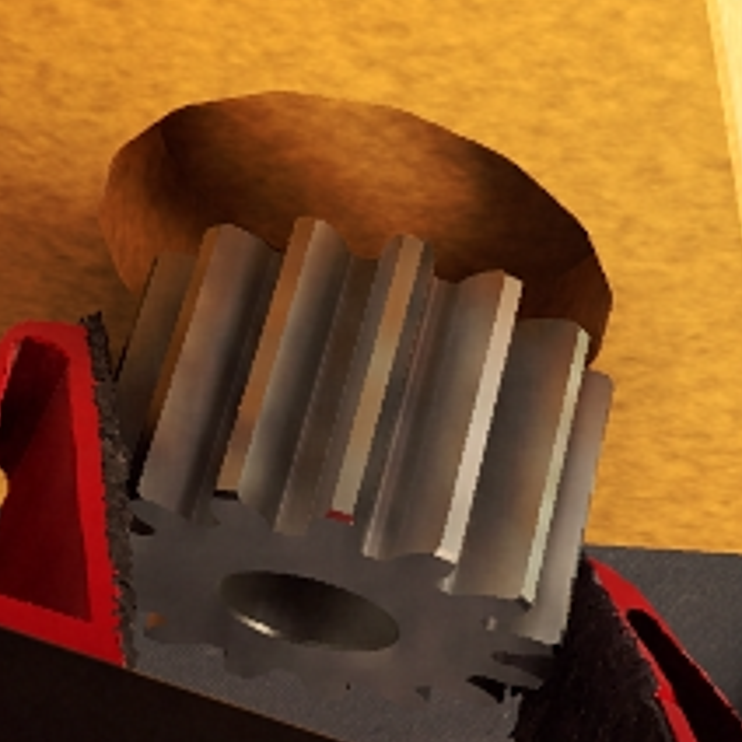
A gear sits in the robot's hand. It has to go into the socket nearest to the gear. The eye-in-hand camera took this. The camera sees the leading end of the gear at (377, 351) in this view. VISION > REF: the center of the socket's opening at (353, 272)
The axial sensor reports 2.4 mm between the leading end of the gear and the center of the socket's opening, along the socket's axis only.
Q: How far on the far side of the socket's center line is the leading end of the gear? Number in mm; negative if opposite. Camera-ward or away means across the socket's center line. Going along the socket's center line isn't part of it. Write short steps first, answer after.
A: Leading end at (377, 351), socket at (353, 272)
Gap along the axis ≈ 2.4 mm
Pushed straight in, it lands at (383, 330)
Its miss has a component of 47.1 px further from the camera
Scale that way ≈ 6.55 px/mm
Offset = 47.1 / 6.55 = 7.2 mm
Answer: +7.2

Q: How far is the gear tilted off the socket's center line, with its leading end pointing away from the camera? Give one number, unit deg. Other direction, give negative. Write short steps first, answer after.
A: Leading end at (377, 351)
20 mm back along its center line: (322, 555)
If it were straight, that would be at (324, 545)
The difference has a component of 12.0 px further from the camera
At about 5.67 px/mm, that's 12.0 / 5.67 = 2.1 mm
Its rear end leans asin(2.1 / 20) = 6° that way, so its leading end points nearer to the camera
Answer: -6

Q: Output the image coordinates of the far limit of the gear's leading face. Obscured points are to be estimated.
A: (347, 448)

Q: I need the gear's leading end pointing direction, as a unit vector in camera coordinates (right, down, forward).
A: [0.20, -0.86, 0.46]

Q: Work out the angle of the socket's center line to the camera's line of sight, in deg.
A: 54

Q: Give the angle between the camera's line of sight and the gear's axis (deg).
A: 62
